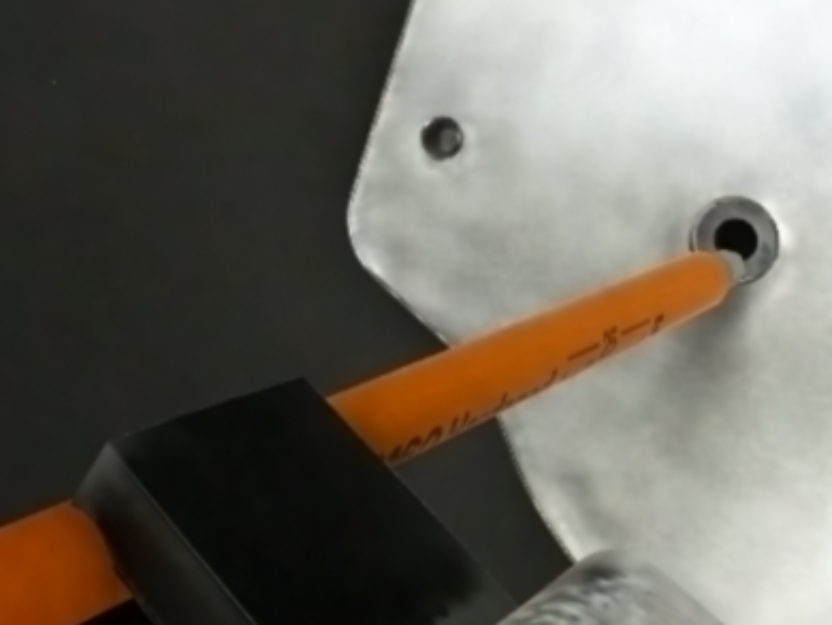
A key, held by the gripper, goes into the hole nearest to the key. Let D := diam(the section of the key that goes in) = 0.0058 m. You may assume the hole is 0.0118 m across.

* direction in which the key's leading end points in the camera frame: [0.49, -0.02, 0.87]
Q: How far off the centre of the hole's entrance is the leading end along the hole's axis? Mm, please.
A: Unclear from nearly end-on: probably 0 to 6 mm. A look from the side would settle it.
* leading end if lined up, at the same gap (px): (732, 240)
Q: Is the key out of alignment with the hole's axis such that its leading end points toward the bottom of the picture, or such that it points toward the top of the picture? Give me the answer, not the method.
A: up
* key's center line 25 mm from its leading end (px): (664, 296)
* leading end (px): (731, 266)
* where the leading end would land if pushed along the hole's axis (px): (732, 265)
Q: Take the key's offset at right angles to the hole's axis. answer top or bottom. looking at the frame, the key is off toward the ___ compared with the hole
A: bottom
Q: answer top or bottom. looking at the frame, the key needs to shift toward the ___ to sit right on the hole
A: top
